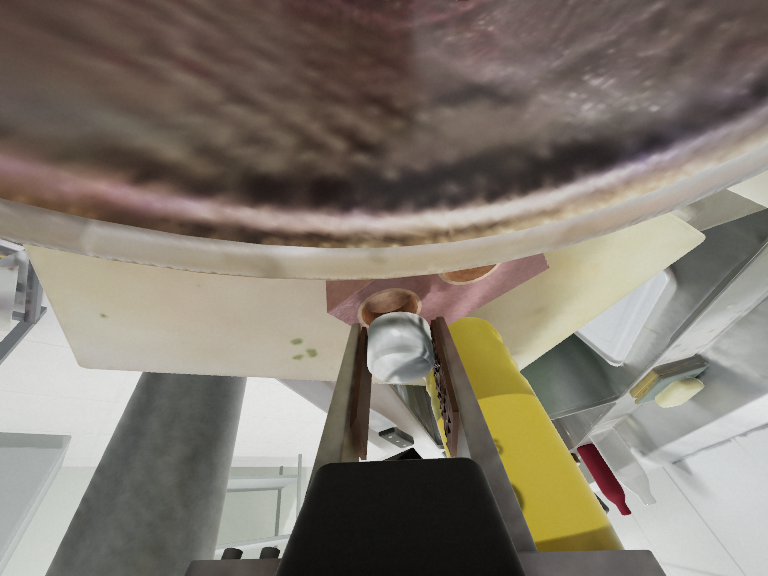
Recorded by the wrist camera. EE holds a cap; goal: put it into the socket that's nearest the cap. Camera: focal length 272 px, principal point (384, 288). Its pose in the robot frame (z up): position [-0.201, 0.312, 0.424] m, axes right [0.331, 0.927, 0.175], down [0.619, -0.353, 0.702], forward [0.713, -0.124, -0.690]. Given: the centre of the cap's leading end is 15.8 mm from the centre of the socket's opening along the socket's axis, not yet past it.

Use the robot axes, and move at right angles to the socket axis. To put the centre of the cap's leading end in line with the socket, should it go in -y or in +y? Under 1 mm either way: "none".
-y
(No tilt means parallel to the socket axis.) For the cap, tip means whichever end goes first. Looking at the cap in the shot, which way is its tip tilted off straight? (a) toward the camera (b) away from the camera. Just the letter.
b
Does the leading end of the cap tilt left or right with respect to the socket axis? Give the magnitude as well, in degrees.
Right, 9 degrees
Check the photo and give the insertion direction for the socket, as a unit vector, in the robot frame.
[0.00, 0.00, -1.00]
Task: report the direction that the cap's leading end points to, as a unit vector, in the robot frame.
[0.06, 0.15, -0.99]
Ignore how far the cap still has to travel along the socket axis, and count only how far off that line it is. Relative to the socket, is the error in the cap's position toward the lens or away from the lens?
Toward the lens
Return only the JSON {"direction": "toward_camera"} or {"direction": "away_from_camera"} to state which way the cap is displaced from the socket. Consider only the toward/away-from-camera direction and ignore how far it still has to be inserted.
{"direction": "toward_camera"}
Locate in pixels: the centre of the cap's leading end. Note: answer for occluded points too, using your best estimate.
(398, 331)
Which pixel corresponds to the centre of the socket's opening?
(389, 311)
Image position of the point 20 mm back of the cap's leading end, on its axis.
(401, 369)
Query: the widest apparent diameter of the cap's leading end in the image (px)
62 px
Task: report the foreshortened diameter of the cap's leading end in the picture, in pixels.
37 px
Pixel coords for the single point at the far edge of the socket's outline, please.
(394, 327)
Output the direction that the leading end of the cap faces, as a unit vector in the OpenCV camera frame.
[-0.01, -0.71, 0.71]
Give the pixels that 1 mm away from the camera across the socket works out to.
1.2
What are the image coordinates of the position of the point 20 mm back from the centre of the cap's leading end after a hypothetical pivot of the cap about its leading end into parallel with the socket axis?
(408, 369)
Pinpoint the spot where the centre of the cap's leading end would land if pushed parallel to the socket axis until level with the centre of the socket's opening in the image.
(392, 307)
